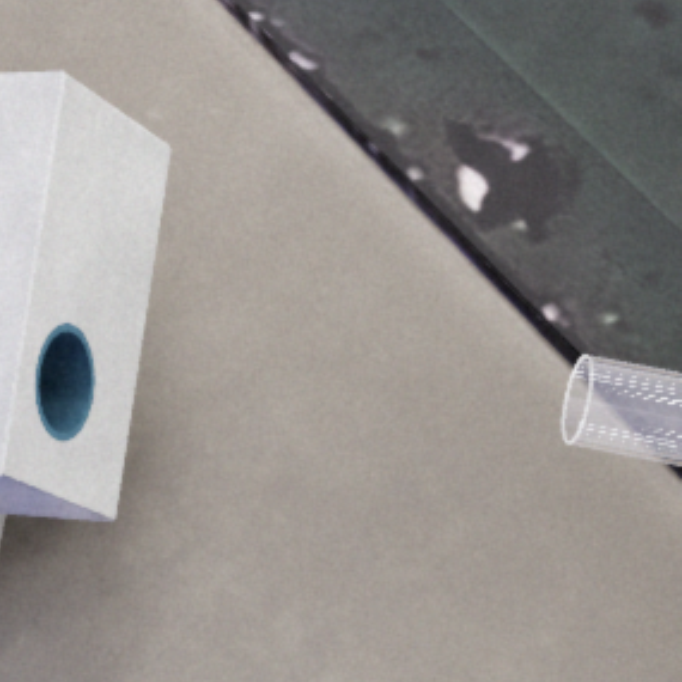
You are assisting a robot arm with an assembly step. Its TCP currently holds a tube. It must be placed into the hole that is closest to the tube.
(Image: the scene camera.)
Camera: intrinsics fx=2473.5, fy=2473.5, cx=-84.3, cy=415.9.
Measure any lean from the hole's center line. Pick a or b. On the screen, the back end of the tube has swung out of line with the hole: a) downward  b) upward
a
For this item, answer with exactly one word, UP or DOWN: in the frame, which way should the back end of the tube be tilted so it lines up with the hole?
UP
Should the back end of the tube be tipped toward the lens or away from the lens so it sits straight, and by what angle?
Toward the lens, 5°
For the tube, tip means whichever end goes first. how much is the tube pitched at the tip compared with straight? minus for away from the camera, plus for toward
+5°
